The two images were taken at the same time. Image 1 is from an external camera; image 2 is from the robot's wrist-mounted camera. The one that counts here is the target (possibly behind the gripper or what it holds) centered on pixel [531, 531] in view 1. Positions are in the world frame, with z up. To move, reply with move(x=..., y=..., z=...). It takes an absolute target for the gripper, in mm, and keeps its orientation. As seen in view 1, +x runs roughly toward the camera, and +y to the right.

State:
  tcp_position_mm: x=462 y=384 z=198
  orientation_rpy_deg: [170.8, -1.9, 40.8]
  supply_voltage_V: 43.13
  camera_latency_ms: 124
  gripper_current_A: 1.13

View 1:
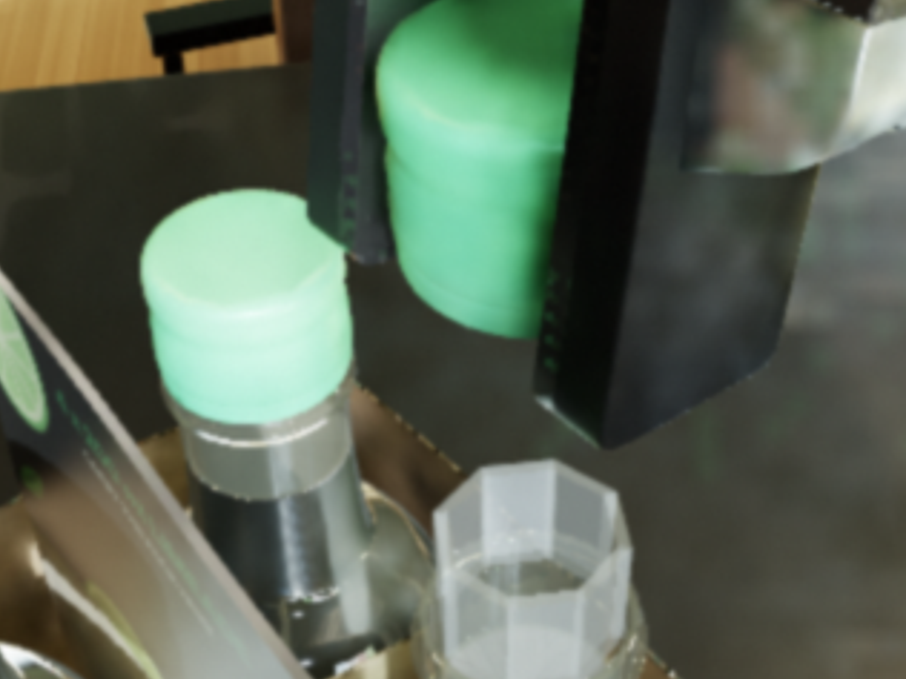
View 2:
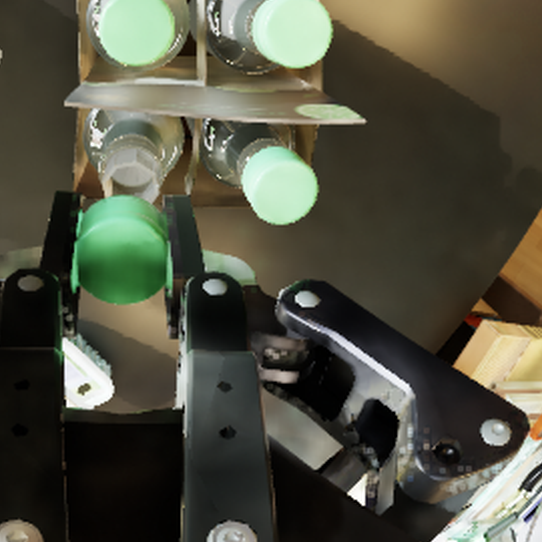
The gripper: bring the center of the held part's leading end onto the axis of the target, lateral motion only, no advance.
move(x=461, y=383, z=198)
